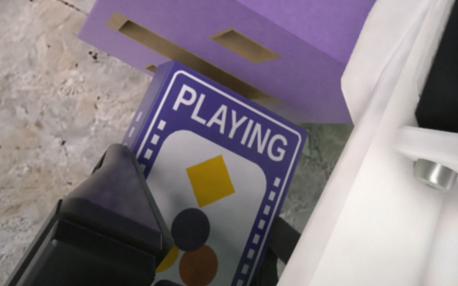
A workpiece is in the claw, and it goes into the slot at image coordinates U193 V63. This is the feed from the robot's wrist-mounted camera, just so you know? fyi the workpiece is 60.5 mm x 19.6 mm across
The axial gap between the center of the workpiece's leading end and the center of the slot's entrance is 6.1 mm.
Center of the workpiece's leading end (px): (233, 97)
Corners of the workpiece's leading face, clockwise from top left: (159, 63), (174, 58), (310, 131), (283, 130)
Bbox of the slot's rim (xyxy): [117, 19, 272, 99]
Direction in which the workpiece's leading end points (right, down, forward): [0.40, -0.87, 0.30]
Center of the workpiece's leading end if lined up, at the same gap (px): (187, 77)
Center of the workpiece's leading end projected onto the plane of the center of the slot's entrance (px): (239, 83)
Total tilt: 0°
